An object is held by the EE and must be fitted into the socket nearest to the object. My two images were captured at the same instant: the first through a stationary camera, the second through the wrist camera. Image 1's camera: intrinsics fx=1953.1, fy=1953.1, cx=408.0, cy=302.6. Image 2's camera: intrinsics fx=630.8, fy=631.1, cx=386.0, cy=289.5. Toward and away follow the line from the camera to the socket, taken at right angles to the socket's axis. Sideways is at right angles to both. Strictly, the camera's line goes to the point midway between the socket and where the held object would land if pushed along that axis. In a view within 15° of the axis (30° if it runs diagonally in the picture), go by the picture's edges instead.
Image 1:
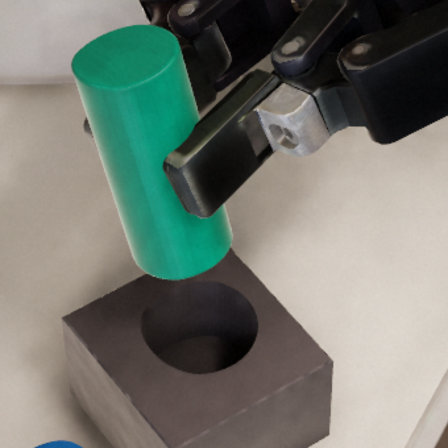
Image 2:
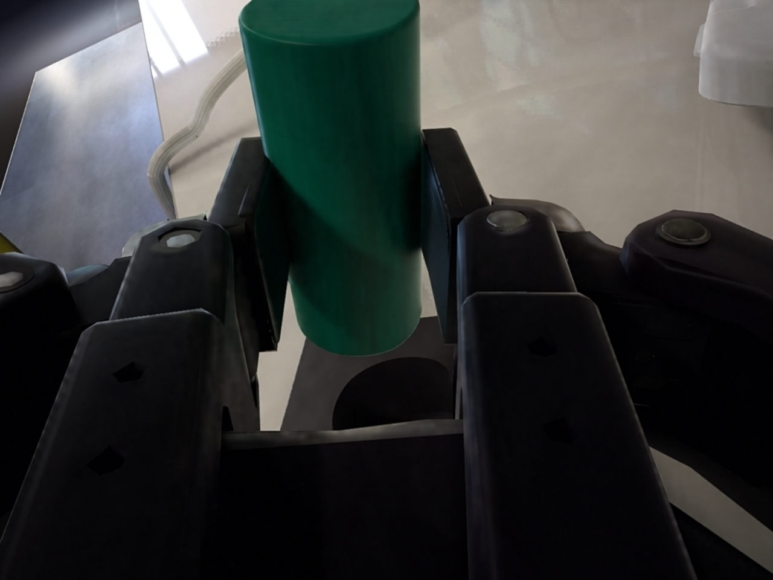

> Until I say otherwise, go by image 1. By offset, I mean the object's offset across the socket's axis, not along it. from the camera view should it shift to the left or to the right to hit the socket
to the right
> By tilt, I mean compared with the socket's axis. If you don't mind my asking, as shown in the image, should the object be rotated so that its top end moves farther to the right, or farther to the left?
Its top end should move 12° farther to the right.
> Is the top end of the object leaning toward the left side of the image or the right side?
Left side
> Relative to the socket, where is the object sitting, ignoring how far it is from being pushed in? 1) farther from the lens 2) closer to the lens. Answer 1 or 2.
1
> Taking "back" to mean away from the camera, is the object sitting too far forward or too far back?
too far back
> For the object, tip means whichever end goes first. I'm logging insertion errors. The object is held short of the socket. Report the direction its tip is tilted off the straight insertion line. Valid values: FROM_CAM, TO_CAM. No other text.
TO_CAM
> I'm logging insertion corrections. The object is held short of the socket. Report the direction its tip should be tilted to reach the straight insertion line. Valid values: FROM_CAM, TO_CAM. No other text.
FROM_CAM
